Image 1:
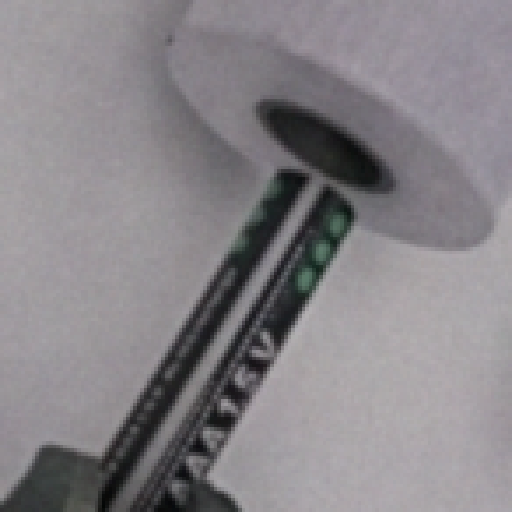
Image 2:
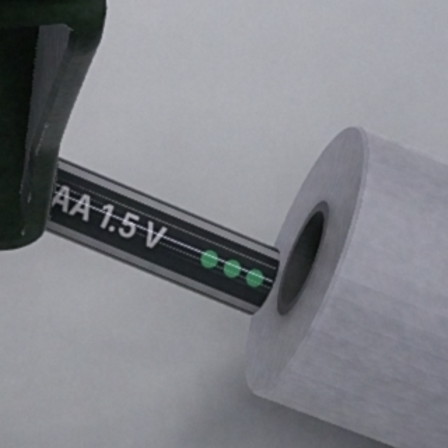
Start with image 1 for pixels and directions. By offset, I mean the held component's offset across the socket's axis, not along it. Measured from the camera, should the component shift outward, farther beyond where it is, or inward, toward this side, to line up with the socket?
Inward

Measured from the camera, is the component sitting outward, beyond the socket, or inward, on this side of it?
Outward

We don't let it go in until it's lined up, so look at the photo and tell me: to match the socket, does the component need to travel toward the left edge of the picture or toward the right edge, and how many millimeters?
Toward the left edge, 1.9 mm

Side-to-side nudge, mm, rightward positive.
-1.9 mm

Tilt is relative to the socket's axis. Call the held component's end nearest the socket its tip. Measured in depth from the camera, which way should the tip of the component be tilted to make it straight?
Toward the camera
